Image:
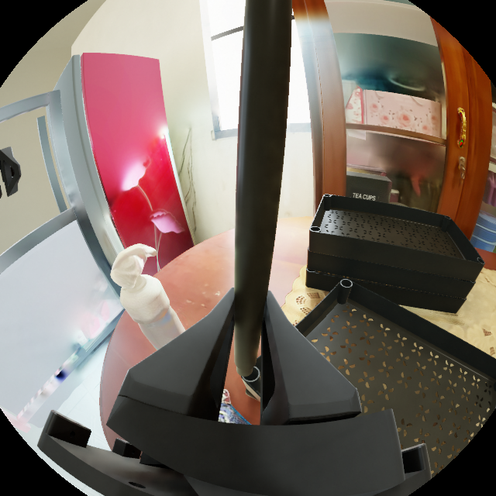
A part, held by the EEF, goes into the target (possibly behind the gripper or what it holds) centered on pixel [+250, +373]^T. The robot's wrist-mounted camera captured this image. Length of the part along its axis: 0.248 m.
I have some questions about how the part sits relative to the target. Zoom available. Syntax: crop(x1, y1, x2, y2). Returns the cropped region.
crop(220, 320, 320, 420)
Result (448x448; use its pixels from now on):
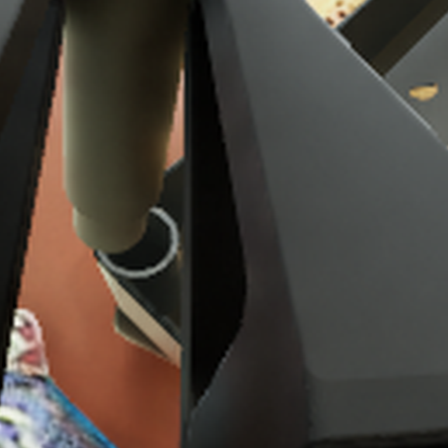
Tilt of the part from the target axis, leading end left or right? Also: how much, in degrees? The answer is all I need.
left, 8.3 deg
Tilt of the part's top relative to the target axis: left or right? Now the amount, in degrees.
right, 8.3 deg
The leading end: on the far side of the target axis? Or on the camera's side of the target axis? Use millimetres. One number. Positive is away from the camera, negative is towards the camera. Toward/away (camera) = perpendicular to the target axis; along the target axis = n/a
-4
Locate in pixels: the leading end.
(109, 222)
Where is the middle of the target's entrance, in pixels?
(136, 240)
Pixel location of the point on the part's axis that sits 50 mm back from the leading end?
(121, 83)
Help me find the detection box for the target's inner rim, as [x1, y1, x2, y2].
[103, 211, 170, 269]
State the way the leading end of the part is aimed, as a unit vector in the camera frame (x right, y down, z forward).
[-0.05, 0.85, 0.52]
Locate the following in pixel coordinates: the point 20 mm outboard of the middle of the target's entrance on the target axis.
(127, 202)
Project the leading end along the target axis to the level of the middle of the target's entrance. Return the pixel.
(121, 260)
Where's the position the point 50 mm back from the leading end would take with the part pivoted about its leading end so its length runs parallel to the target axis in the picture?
(70, 88)
